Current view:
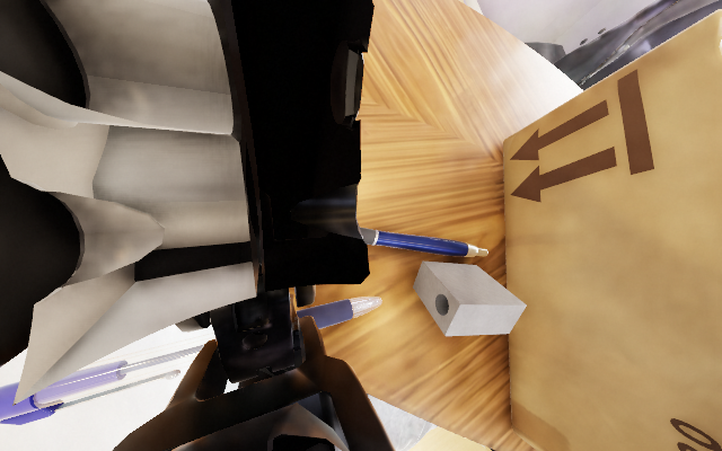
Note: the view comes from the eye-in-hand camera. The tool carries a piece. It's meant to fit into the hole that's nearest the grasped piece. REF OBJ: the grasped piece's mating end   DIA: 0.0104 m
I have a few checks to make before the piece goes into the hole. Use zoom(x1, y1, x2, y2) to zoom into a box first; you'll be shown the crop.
zoom(290, 180, 470, 360)
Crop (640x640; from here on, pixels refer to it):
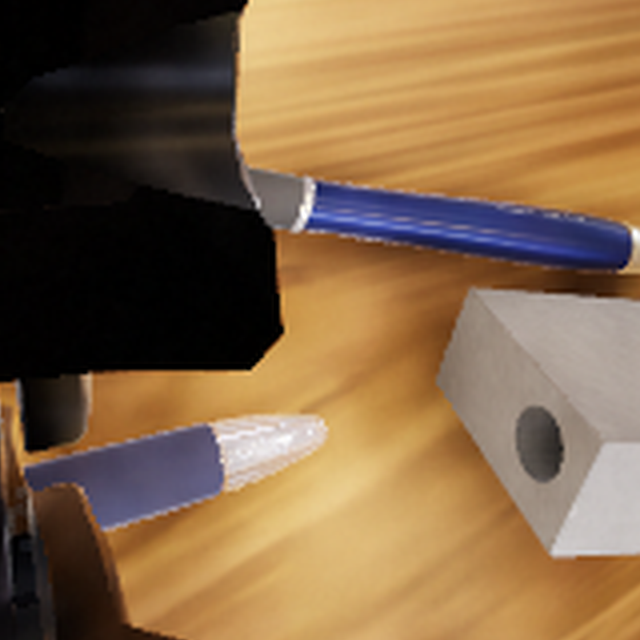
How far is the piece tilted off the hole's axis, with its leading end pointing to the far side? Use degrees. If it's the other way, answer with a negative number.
+2
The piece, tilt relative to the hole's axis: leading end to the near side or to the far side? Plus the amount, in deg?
2 degrees to the far side
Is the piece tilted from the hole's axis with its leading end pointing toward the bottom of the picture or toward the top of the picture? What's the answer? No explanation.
Up
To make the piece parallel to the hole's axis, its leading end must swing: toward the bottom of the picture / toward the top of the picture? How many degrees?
13 degrees down
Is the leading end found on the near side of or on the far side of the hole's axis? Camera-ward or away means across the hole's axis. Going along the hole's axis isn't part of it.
Far side
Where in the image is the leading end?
[320, 429]
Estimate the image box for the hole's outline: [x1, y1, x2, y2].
[515, 404, 563, 483]
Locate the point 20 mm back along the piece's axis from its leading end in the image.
[195, 462]
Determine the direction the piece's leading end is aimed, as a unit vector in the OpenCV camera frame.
[0.92, -0.10, 0.38]
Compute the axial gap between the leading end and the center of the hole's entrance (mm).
31
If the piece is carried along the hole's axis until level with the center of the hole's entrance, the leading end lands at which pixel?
[498, 431]
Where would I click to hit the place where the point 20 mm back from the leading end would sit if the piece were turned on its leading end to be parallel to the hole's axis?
[191, 427]
